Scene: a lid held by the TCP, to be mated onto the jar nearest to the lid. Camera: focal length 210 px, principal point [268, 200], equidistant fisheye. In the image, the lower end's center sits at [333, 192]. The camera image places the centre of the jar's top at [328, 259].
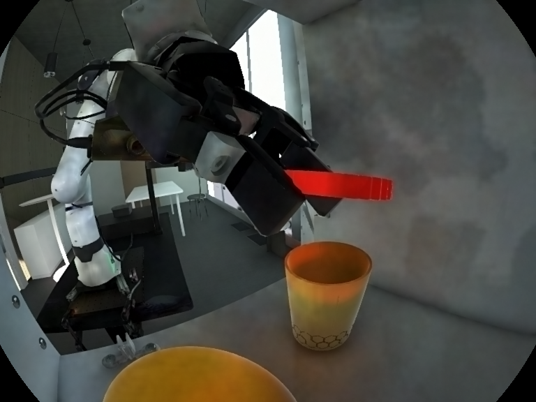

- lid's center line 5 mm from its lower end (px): [334, 181]
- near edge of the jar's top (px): [326, 285]
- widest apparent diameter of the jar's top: 87 px
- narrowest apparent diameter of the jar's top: 44 px
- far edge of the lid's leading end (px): [332, 190]
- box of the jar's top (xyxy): [284, 241, 372, 285]
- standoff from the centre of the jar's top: 35.3 mm
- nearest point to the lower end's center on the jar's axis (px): [331, 190]
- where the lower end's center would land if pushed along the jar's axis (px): [330, 264]

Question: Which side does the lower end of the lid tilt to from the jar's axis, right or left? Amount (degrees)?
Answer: left, 5°

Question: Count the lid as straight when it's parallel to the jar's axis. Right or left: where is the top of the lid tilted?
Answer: right

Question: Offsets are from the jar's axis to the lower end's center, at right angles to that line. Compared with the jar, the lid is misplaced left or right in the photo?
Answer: Right

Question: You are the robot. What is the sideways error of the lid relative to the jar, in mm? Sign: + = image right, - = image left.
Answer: +1.0 mm

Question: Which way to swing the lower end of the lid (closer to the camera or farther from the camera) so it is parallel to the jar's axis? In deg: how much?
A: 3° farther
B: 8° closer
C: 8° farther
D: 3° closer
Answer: C

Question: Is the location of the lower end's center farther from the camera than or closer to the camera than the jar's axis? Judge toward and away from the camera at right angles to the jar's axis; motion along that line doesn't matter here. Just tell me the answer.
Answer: closer

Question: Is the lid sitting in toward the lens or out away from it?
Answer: in
